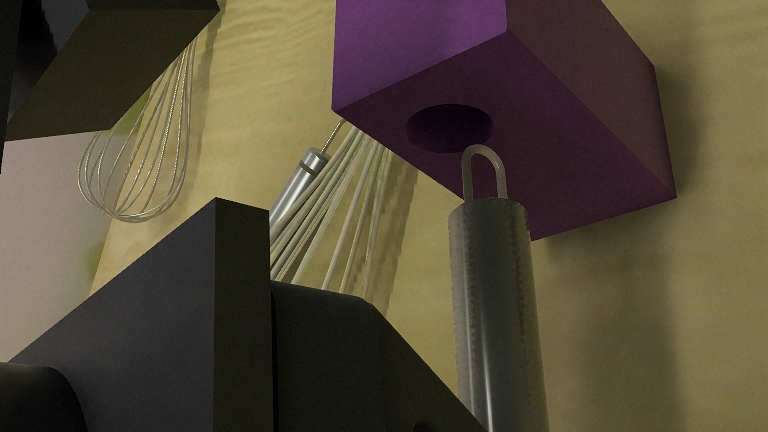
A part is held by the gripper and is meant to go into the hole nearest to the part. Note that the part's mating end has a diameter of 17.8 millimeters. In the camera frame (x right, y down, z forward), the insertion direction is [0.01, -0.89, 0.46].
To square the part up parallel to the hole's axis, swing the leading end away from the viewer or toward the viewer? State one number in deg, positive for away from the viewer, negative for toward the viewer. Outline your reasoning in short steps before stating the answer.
Leading end at (481, 145)
50 mm back along its center line: (498, 351)
If it were straight, that would be at (492, 352)
The difference has a component of 0.8 px toward the viewer
At about 1.52 px/mm, that's 0.8 / 1.52 = 0.5 mm
Its rear end leans asin(0.5 / 50) = 1° that way, so its leading end points away from the viewer
Final answer: -1

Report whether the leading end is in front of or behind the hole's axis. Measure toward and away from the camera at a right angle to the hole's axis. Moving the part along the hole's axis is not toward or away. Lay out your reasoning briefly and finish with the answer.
Leading end at (481, 145), hole at (449, 129)
Gap along the axis ≈ 2.6 mm
Pushed straight in, it lands at (481, 136)
Its miss has a component of 8.2 px away from the viewer
Scale that way ≈ 2.33 px/mm
Offset = 8.2 / 2.33 = 3.5 mm
Final answer: Behind

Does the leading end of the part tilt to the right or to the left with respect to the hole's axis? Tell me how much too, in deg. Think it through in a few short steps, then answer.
Leading end at (481, 145)
50 mm back along its center line: (498, 351)
If it were straight, that would be at (492, 352)
The difference has a component of 5.1 px to the right
At about 4.9 px/mm, that's 5.1 / 4.9 = 1.0 mm
Its rear end leans asin(1.0 / 50) = 1° that way, so its leading end points to the left
Final answer: Left, 1°

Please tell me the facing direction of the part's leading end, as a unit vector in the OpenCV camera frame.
[-0.01, -0.88, 0.47]

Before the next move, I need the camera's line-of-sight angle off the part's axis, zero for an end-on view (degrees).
58°

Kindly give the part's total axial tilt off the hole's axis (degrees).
1°
